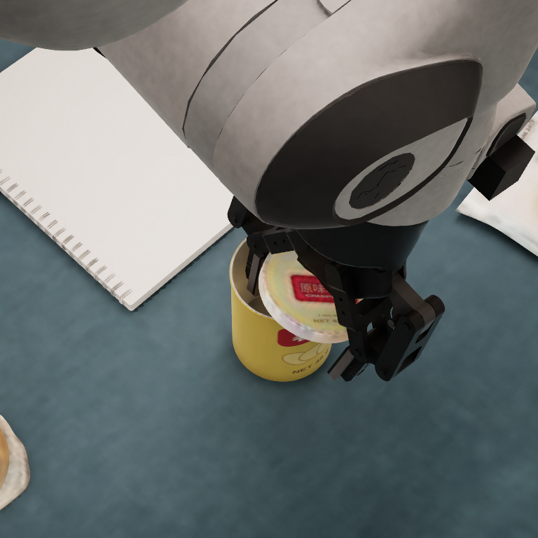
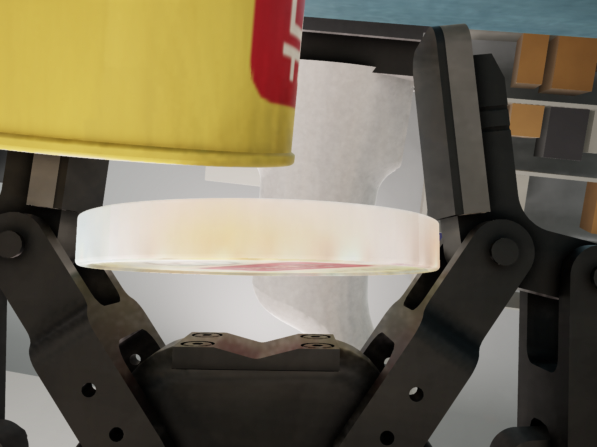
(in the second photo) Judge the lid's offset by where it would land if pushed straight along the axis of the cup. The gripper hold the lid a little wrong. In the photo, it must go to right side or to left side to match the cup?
Left side
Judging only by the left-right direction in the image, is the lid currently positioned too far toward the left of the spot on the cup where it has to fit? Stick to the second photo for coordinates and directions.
No
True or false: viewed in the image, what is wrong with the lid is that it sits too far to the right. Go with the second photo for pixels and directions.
True
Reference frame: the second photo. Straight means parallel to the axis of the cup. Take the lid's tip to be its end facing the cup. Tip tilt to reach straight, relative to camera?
16.5° toward the camera.
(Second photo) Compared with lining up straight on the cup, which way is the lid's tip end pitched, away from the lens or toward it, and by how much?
Away from the lens, 16.5°
